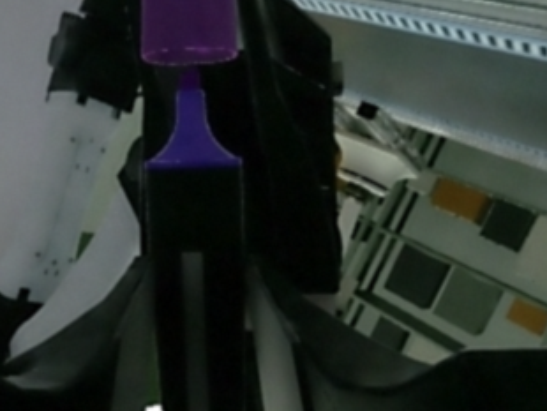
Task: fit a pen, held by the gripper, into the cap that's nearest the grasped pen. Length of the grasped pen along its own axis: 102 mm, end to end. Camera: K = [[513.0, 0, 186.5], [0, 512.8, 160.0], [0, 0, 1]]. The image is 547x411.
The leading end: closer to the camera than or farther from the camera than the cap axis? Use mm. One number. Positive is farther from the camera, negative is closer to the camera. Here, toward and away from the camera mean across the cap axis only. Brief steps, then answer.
Leading end at (189, 68), cap at (189, 56)
Gap along the axis ≈ 3.3 mm
Pushed straight in, it lands at (189, 56)
Its miss has a component of 0.3 px farther from the camera
Scale that way ≈ 0.96 px/mm
Offset = 0.3 / 0.96 = 0.3 mm
Answer: +0.3
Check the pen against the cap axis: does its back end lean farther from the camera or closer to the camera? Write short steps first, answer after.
If it were straight, the pen would be seen about 76° from end-on
It's seen about 82° from end-on
Its back end leans 82 - 76 = 6° farther from the camera, so its leading end points closer to the camera
Answer: Farther
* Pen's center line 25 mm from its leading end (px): (193, 156)
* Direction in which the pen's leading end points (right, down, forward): [-0.04, -1.00, -0.03]
